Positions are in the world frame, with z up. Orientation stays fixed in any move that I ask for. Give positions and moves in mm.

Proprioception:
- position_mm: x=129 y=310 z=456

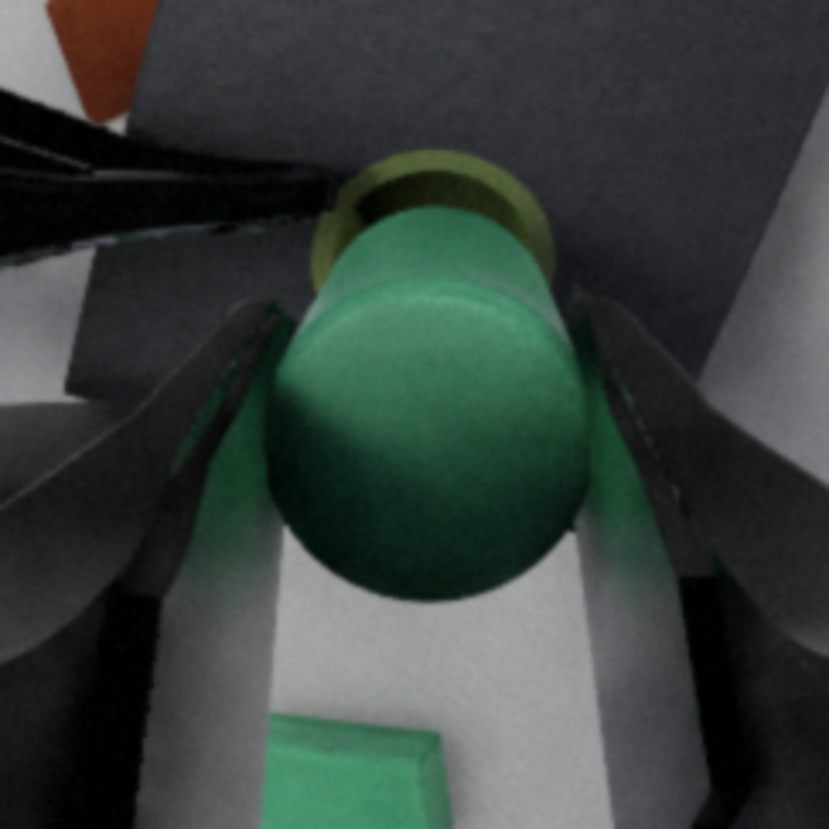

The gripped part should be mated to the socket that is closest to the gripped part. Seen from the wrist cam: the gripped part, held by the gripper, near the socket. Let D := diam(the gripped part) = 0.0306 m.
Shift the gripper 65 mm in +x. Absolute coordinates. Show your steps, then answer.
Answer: Now at x=129 y=310 z=456
Move by x=65 y=0 z=0
x: 129 + 65 = 194
y: 310 + 0 = 310
z: 456 + 0 = 456
Answer: x=194 y=310 z=456
